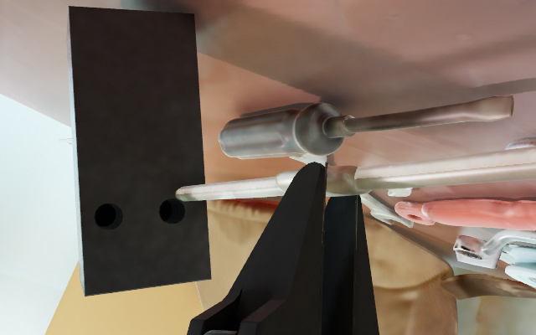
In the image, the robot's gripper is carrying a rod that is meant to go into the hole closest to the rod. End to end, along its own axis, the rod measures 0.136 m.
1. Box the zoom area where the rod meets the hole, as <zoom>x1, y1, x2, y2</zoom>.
<zoom>150, 150, 250, 250</zoom>
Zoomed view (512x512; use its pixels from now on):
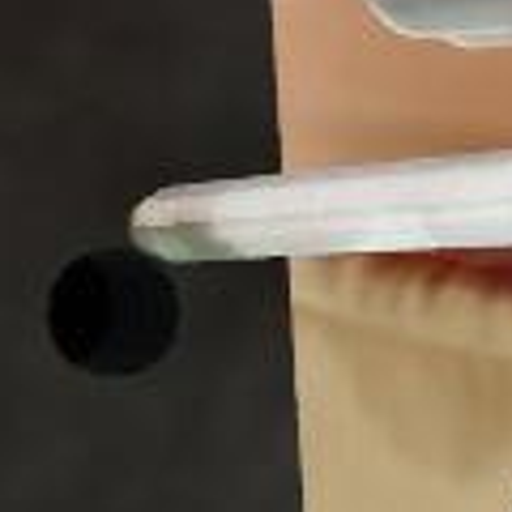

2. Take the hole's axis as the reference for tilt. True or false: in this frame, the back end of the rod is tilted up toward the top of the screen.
True

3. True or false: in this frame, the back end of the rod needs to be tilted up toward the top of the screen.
False

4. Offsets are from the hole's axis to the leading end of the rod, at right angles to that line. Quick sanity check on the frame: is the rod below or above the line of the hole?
Above

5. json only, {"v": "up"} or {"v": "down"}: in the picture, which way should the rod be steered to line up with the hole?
{"v": "down"}

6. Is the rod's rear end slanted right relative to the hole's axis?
Yes

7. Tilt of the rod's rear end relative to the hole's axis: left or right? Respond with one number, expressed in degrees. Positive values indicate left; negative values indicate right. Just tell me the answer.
-13
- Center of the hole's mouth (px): (114, 312)
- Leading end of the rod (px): (146, 226)
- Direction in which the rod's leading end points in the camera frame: [-0.58, 0.08, 0.81]
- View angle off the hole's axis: 12°

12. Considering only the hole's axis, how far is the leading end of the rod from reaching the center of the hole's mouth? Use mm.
Can't tell exactly from nearly end-on: probably 0 to 8 mm. A look from the side would help.
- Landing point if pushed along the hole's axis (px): (143, 226)
